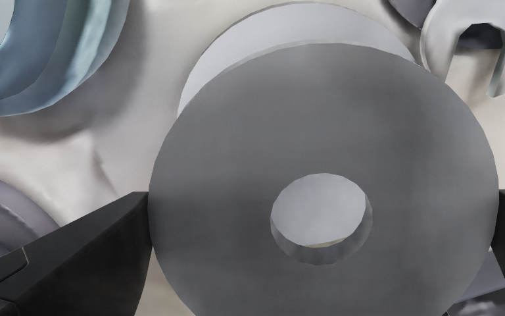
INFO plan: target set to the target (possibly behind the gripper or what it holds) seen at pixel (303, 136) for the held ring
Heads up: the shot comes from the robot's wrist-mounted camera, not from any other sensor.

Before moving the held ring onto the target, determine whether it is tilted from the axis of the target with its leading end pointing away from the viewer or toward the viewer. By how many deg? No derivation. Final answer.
3 degrees away

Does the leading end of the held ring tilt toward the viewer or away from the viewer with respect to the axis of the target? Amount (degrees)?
3 degrees away

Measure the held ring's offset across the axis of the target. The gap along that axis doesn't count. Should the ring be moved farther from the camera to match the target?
No

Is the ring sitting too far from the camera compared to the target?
Yes
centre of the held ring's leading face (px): x=317, y=205
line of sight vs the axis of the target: 21 degrees
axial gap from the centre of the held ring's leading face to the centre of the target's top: 36 mm
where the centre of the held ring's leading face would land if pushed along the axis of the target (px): x=304, y=148
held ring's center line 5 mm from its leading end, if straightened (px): x=320, y=216
